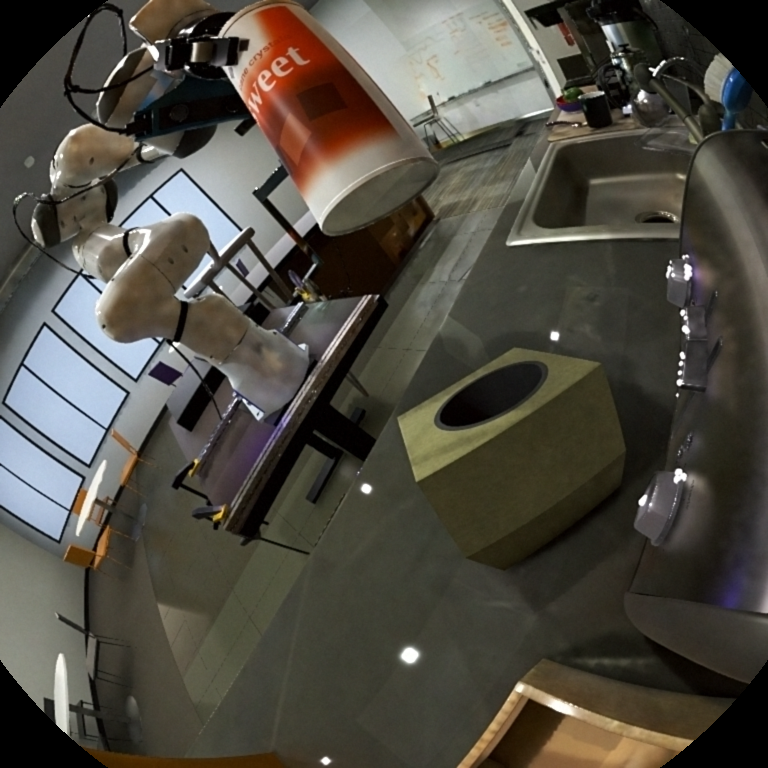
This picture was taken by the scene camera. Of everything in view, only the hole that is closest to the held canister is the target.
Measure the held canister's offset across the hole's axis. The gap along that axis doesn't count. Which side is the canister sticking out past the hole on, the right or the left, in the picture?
right

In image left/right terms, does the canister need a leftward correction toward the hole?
Yes

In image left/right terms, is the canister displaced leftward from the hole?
No

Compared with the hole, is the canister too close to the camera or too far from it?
Too close

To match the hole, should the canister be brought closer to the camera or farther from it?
Farther

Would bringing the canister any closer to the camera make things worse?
Yes
